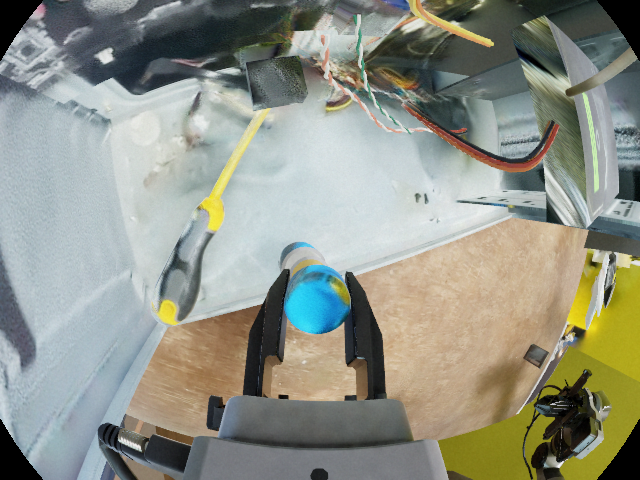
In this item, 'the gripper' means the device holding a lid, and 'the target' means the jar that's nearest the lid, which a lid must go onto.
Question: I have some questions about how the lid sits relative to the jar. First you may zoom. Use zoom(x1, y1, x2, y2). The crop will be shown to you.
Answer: zoom(240, 240, 360, 360)
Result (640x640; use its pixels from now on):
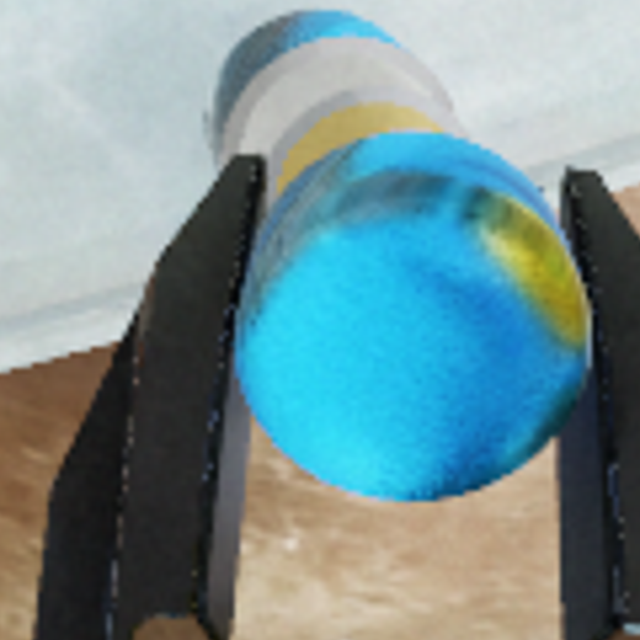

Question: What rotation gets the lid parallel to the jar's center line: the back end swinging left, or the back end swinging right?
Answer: Right

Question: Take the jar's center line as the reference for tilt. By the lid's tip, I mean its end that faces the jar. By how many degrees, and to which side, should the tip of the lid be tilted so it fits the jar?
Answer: 14° to the left

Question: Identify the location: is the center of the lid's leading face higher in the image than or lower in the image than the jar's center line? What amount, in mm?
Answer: 2.9 mm lower

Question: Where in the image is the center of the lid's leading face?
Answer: [410, 282]

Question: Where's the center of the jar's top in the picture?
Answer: [373, 197]

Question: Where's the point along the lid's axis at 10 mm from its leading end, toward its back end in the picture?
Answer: [412, 320]

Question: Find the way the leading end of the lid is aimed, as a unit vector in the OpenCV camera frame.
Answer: [-0.03, -0.17, 0.98]

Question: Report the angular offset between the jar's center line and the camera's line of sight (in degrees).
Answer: 22

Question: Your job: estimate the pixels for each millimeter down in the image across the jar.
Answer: 8.1

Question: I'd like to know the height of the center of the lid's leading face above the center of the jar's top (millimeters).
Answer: 19.7

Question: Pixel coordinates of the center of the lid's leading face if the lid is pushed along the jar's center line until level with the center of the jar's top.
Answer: [368, 221]

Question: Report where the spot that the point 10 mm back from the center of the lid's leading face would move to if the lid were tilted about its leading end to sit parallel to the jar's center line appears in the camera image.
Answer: [436, 319]

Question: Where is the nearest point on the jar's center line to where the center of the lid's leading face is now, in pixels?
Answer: [415, 255]
